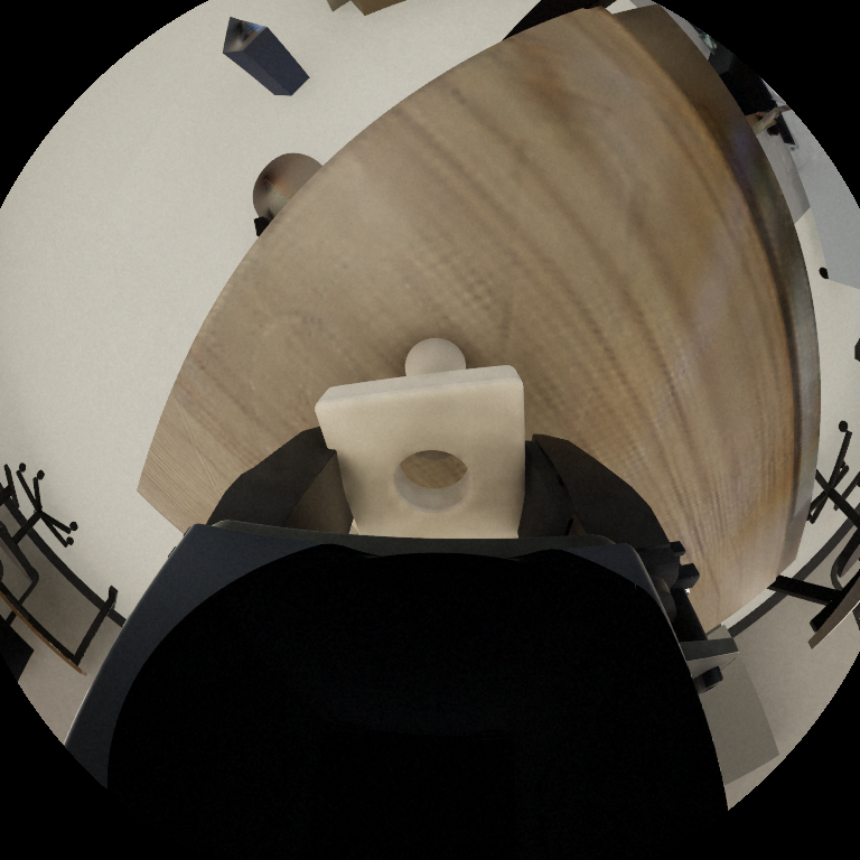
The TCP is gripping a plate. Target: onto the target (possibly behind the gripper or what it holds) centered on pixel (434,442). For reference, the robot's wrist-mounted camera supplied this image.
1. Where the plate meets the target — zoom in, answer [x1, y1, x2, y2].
[260, 280, 560, 580]
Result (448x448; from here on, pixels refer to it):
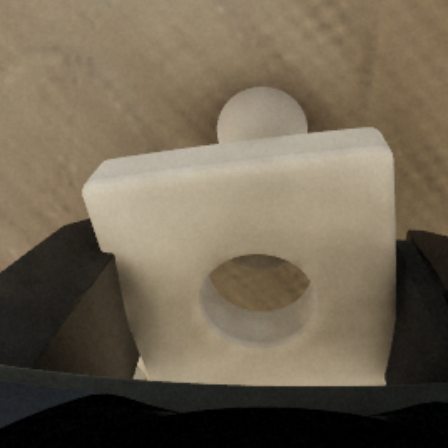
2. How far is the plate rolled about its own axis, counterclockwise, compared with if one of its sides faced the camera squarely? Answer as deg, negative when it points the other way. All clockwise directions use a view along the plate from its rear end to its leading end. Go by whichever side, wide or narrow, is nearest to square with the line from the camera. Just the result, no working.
12
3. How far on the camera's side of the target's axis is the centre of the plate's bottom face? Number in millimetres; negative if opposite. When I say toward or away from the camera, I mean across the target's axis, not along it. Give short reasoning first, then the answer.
Leading end at [258, 267], target at [260, 243]
Gap along the axis ≈ 0.8 mm
Pushed straight on, it lands at [258, 264]
Its miss has a component of 21.7 px farther from the camera
Scale that way ≈ 5.07 px/mm
Offset = 21.7 / 5.07 = 4.3 mm
So: -4.3
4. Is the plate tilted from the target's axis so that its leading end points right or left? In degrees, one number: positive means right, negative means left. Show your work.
Leading end at [258, 267]
10 mm back along its center line: [255, 304]
If it were straight, that would be at [257, 303]
The difference has a component of 1.8 px left
At about 6.6 px/mm, that's 1.8 / 6.6 = 0.3 mm
Its rear end leans asin(0.3 / 10) = 2° that way, so its leading end points right
So: 2
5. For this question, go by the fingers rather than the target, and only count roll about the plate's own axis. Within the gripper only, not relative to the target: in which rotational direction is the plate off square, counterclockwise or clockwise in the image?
Counterclockwise
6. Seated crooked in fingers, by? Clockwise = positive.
-9°
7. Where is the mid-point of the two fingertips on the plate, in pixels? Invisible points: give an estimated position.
[263, 272]
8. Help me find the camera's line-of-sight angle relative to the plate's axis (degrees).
34
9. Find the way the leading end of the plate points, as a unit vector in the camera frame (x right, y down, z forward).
[0.05, -0.48, 0.87]
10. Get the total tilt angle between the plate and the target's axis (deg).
2
